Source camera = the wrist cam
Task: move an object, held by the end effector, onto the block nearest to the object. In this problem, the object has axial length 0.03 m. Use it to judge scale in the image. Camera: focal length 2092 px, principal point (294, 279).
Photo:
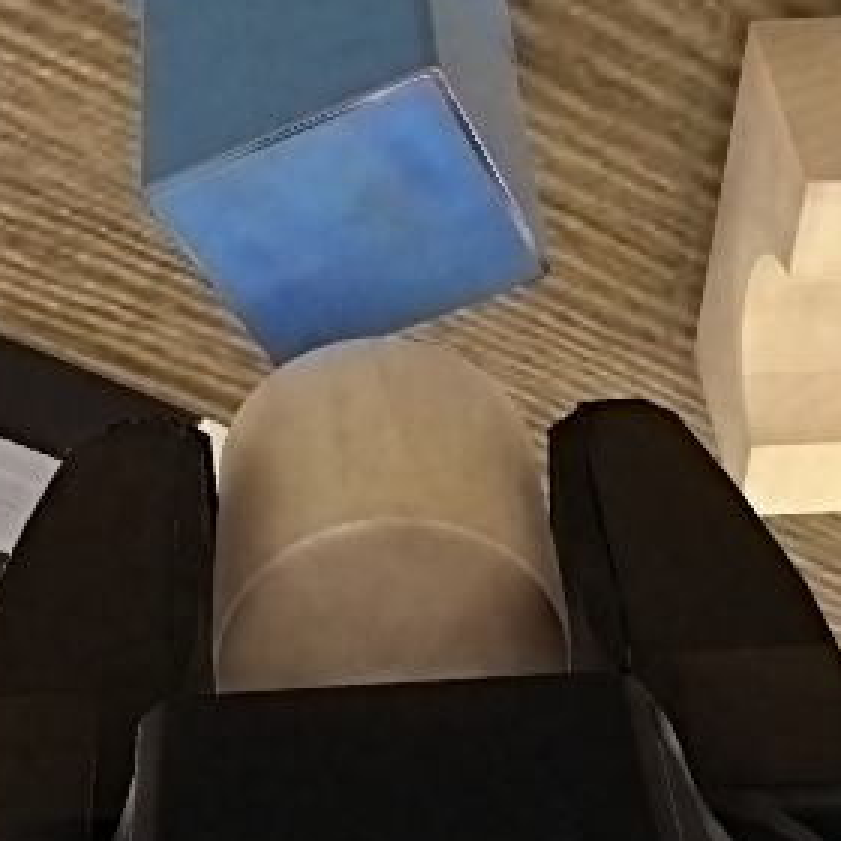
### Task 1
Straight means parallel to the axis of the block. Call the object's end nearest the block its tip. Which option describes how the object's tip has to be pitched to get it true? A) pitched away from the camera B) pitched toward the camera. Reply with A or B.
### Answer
B
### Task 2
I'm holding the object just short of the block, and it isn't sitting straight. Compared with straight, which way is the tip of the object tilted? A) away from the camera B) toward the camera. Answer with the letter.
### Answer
A
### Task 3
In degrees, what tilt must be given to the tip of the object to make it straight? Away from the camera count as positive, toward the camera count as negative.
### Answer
-20°
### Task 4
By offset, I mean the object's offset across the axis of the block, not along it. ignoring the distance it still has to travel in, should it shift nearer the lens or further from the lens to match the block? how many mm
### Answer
nearer the lens, 16 mm
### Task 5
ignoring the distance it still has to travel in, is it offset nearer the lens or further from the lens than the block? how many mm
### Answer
further from the lens, 16 mm
